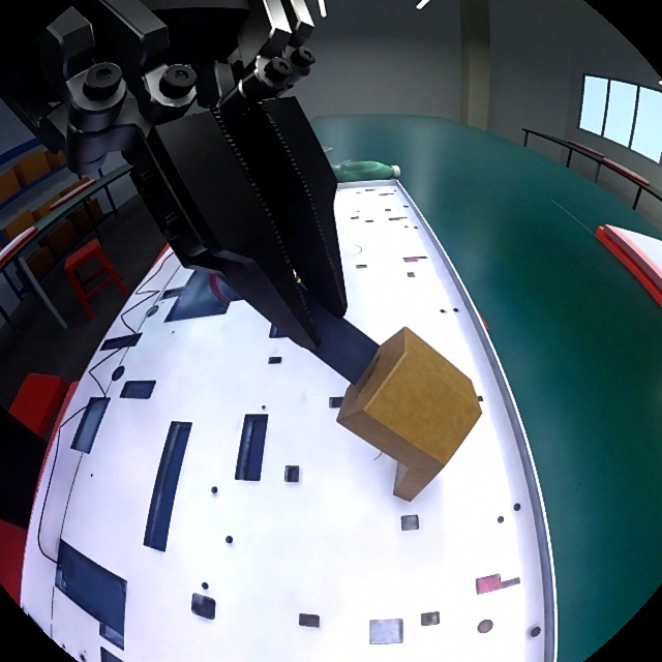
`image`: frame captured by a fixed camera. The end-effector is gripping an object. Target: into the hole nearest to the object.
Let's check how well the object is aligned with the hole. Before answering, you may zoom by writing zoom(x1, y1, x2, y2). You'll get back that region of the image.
zoom(300, 270, 440, 410)
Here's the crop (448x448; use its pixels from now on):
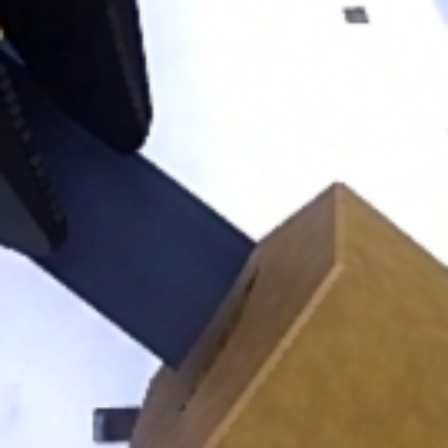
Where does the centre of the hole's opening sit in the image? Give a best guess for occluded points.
(228, 331)
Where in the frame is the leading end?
(222, 302)
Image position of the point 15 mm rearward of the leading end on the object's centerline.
(83, 195)
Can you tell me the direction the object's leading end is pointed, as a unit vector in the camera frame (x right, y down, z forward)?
[0.79, 0.61, -0.06]
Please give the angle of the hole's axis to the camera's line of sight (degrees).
76°
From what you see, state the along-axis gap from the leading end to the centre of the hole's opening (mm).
2.1 mm
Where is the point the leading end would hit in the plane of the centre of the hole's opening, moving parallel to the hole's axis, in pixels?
(241, 316)
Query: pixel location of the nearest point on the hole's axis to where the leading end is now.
(209, 318)
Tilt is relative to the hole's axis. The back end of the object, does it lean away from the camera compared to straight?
Yes
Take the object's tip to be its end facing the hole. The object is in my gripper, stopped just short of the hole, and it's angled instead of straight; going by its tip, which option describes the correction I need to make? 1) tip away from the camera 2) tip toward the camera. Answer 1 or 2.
1
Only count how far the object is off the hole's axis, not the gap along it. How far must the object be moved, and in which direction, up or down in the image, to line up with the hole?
1.7 mm down
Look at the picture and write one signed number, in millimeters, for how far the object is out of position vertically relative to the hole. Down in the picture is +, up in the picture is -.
-1.7 mm
